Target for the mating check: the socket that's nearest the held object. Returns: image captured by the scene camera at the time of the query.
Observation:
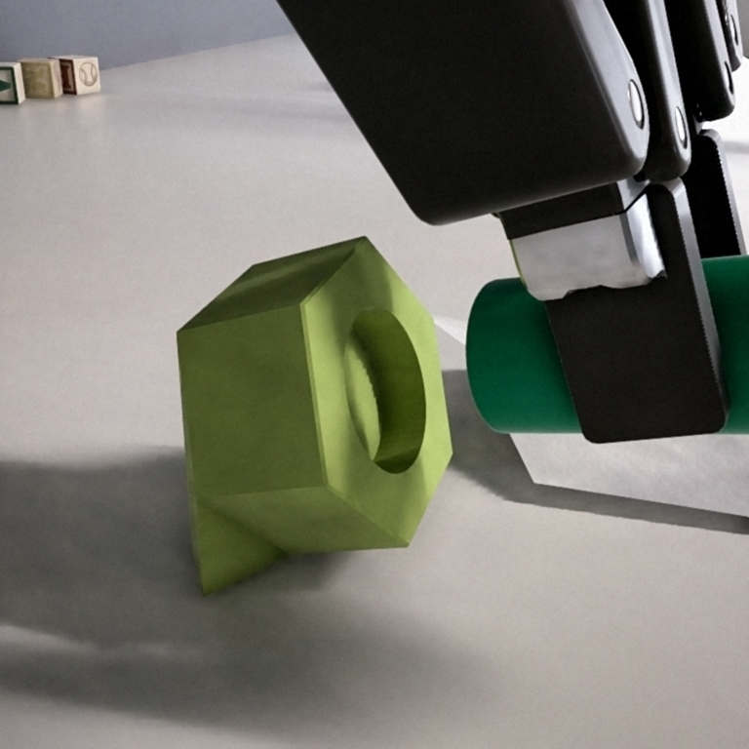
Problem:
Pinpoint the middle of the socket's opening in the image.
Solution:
(388, 389)

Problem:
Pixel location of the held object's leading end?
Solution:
(496, 356)

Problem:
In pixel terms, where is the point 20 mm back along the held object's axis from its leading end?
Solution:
(601, 351)

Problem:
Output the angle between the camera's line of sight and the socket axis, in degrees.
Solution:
62

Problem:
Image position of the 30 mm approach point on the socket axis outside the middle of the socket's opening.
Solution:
(534, 366)

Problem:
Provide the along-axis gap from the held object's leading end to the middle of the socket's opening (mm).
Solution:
22

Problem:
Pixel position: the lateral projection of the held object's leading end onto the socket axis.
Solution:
(493, 372)

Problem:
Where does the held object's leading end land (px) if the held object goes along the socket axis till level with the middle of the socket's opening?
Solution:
(393, 373)

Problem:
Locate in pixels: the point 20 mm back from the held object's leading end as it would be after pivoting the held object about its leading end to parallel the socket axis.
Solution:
(602, 338)

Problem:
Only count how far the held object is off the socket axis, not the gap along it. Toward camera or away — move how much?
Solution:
3 mm toward the camera.

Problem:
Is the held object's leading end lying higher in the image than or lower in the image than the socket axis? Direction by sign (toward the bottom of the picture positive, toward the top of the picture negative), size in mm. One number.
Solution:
-3

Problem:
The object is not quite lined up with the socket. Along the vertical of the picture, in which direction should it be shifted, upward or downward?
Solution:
Downward

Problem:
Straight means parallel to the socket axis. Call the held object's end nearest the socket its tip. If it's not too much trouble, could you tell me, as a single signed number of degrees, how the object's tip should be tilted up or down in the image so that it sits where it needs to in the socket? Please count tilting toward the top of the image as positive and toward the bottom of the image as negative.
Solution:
-6°

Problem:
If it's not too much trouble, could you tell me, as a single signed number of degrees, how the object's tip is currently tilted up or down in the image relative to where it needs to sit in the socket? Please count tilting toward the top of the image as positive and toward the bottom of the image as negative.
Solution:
+6°

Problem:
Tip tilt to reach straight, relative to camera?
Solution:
4° toward the camera.

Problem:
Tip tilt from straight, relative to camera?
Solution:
4° away from the camera.

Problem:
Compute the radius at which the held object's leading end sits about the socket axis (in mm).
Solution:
4

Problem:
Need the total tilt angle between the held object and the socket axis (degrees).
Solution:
7
